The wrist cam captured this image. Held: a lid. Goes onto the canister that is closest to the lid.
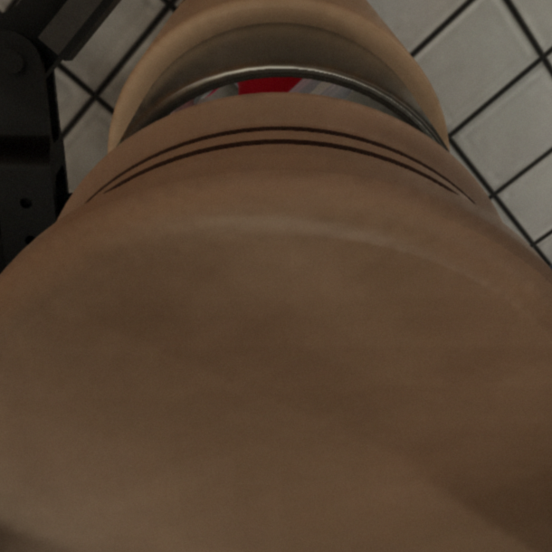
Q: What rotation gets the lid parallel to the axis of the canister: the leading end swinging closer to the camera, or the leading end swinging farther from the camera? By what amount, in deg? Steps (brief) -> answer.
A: If it were straight, the lid would be seen about 39° from end-on
It's seen about 34° from end-on
Its rear end leans 39 - 34 = 5° closer to the camera, so its leading end points farther from the camera
Answer: closer, 5°

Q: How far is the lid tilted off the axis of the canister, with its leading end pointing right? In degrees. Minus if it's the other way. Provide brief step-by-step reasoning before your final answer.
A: Leading end at [286, 332]
30 mm back along its center line: [288, 506]
If it were straight, that would be at [293, 522]
The difference has a component of 5.1 px left
At about 10.19 px/mm, that's 5.1 / 10.19 = 0.5 mm
Its rear end leans asin(0.5 / 30) = 1° that way, so its leading end points right
Answer: 1

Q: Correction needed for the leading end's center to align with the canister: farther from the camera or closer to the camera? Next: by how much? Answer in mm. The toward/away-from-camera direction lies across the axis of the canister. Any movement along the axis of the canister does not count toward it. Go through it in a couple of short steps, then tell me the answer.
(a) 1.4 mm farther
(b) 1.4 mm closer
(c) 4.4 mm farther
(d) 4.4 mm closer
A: Leading end at [286, 332], canister at [286, 257]
Gap along the axis ≈ 12.9 mm
Pushed straight on, it lands at [284, 281]
Its miss has a component of 23.9 px farther from the camera
Scale that way ≈ 5.38 px/mm
Offset = 23.9 / 5.38 = 4.4 mm
Answer: d

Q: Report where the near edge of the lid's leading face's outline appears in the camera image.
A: [275, 90]

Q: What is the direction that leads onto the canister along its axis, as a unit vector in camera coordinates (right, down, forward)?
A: [-0.08, -0.61, 0.79]

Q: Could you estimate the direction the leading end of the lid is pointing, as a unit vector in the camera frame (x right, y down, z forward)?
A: [-0.06, -0.54, 0.84]
